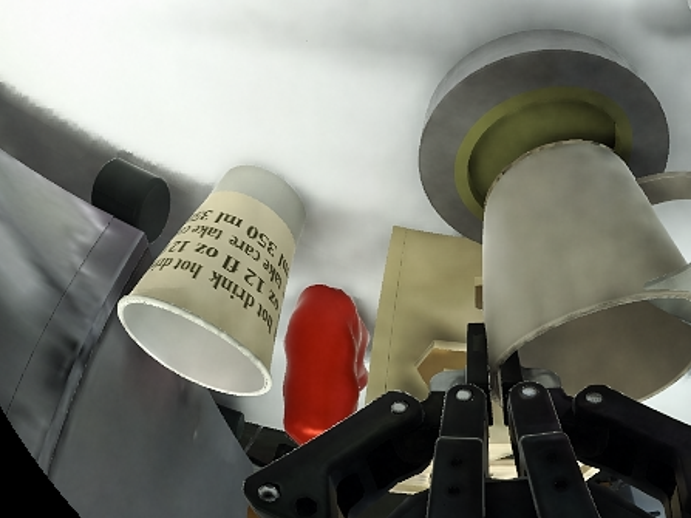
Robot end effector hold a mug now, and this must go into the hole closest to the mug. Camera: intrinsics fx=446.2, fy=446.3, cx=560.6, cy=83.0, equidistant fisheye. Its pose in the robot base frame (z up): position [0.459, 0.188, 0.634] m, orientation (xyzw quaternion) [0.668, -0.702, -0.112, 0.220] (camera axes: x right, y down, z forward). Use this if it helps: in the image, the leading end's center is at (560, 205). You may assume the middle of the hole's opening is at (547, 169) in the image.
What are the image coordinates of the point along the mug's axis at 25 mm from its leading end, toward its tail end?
(568, 236)

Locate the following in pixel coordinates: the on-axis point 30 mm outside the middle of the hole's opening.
(556, 208)

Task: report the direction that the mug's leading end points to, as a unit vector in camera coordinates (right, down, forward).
[-0.17, -0.39, 0.90]

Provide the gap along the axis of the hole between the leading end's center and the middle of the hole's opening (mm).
9.0

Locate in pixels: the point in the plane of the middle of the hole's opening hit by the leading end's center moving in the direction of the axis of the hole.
(557, 194)

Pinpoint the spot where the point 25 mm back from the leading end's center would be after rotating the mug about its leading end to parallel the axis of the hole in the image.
(568, 238)

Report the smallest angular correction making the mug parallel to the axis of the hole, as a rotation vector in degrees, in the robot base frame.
[-1, -4, 0]

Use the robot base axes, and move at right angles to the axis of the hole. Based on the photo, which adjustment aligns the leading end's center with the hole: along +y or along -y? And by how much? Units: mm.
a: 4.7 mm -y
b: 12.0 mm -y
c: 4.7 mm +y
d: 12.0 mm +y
c

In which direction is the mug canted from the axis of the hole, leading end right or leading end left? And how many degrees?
1 degree left

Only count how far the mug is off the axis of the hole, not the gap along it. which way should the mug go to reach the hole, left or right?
left

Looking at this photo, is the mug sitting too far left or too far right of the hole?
It's sitting too far right.

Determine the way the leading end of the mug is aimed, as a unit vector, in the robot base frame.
[-0.06, 0.01, -1.00]

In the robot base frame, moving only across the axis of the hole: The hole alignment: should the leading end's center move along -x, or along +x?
+x

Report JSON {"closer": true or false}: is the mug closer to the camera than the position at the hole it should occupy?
{"closer": false}

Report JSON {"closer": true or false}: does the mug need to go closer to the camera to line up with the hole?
{"closer": true}

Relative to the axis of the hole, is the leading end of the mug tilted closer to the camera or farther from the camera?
Farther

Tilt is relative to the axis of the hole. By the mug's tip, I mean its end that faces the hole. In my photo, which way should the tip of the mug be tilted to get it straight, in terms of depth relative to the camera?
Toward the camera
